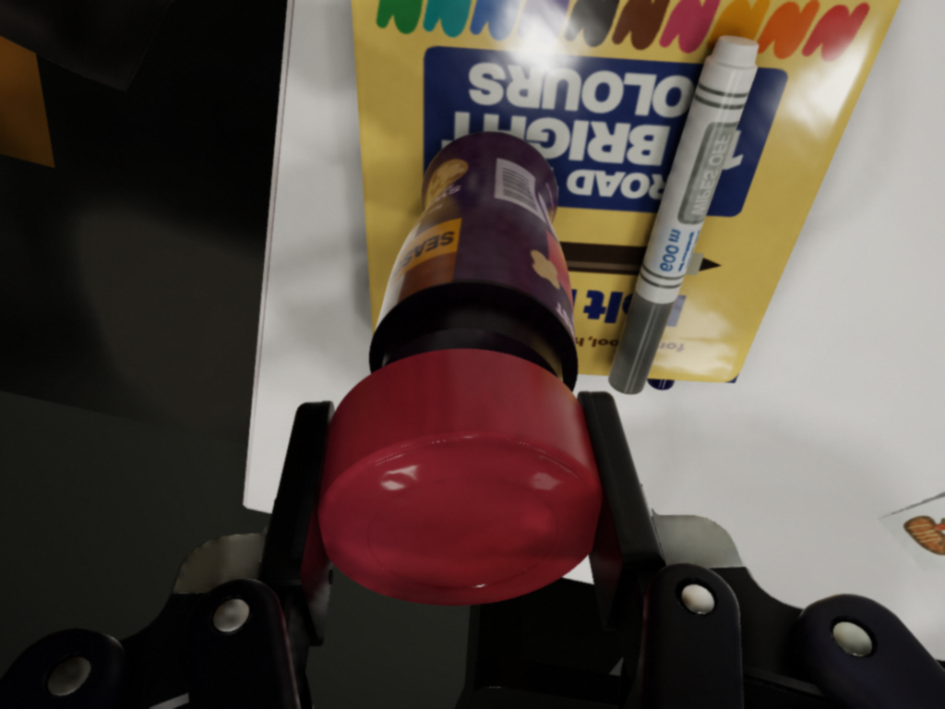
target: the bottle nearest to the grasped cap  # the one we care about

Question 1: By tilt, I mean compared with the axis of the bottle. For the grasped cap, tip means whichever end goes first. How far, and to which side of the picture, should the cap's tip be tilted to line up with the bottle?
6.9° to the right
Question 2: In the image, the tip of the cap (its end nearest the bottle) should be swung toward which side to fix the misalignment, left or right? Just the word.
right
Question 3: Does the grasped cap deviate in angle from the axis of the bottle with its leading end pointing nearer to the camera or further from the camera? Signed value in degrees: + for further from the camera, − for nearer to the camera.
-0.8
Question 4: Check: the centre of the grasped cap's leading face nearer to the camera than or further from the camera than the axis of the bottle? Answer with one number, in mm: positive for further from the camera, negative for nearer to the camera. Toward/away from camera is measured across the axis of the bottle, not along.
-7.1
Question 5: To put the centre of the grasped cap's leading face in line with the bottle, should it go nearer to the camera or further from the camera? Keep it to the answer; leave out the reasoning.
Further
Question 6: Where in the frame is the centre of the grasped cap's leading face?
(458, 445)
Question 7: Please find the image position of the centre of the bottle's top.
(469, 403)
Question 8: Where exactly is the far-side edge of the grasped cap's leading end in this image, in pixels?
(450, 521)
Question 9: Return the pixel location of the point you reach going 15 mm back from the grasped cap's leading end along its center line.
(461, 510)
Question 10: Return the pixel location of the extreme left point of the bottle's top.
(375, 394)
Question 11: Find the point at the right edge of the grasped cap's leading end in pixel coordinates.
(583, 446)
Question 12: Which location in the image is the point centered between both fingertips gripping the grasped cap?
(457, 421)
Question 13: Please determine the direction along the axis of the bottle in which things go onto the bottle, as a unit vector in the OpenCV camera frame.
[0.06, -0.63, 0.78]
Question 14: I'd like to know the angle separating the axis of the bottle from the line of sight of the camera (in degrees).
43.5
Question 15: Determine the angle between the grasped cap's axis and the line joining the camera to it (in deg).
48.4
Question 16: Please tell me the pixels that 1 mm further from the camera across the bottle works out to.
3.2
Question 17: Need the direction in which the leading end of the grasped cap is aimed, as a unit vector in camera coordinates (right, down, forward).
[-0.06, -0.65, 0.76]
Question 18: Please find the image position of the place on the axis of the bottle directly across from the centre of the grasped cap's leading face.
(462, 470)
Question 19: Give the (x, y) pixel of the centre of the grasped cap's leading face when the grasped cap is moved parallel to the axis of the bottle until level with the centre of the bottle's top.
(465, 379)
